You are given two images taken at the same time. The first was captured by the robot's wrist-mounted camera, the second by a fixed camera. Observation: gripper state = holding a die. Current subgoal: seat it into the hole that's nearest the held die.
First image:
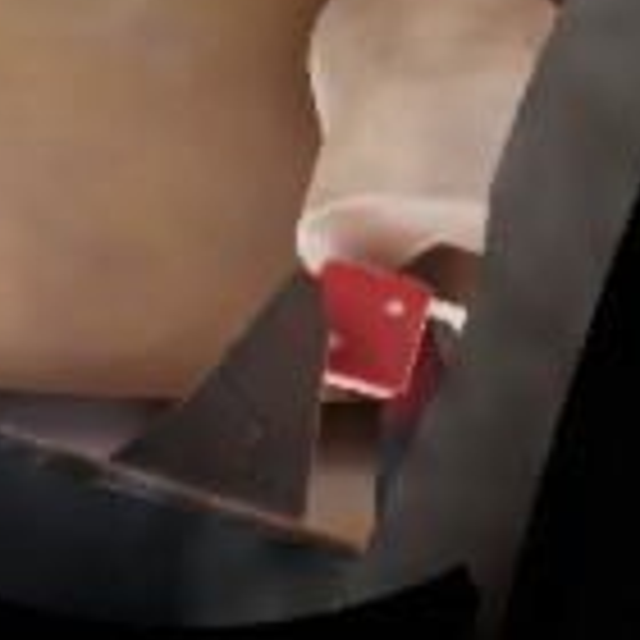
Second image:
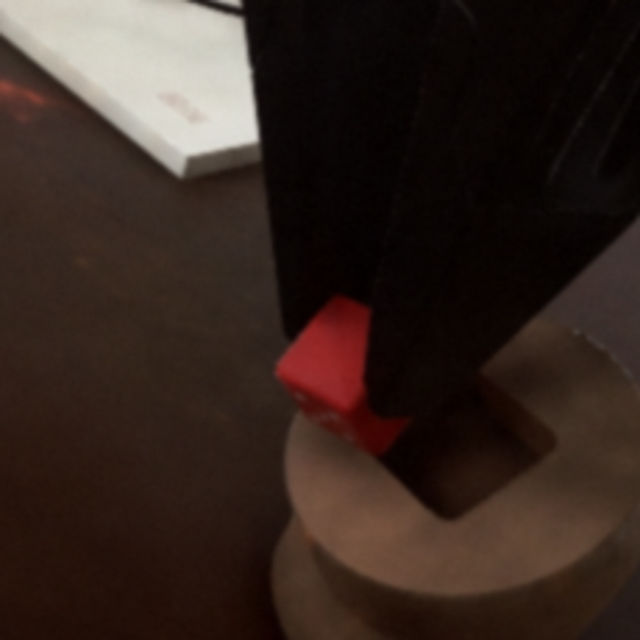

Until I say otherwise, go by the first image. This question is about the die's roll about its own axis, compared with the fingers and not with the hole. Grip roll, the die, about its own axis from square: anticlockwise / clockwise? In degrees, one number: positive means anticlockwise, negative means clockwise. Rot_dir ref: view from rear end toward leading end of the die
11
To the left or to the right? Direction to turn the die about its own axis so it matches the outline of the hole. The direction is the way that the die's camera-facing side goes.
right
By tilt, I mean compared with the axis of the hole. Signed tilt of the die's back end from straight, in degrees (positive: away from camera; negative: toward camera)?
+11°
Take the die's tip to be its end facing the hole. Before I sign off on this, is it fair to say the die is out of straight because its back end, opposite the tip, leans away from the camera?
Yes
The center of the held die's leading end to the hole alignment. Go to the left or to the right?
right
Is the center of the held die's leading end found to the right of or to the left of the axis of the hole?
left
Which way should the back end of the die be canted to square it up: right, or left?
It should be canted right.
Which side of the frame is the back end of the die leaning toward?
Left
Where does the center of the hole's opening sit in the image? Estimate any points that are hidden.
[476, 285]
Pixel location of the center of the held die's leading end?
[374, 276]
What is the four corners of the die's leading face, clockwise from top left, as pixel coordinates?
[324, 251], [436, 284], [418, 298], [317, 268]
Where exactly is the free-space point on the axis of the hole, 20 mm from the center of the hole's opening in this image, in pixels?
[444, 436]
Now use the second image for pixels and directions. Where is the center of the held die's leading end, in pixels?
[373, 401]
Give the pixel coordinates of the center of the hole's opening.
[457, 440]
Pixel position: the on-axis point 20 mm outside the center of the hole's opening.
[439, 341]
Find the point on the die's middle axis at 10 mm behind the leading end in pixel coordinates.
[349, 364]
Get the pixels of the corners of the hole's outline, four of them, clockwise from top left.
[356, 440], [467, 362], [567, 441], [447, 527]
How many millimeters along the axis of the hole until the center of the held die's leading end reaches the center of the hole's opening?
2 mm
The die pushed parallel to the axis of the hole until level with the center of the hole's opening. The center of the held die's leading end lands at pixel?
[375, 409]
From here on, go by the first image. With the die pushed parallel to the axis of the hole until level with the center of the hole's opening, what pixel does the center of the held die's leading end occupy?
[377, 264]
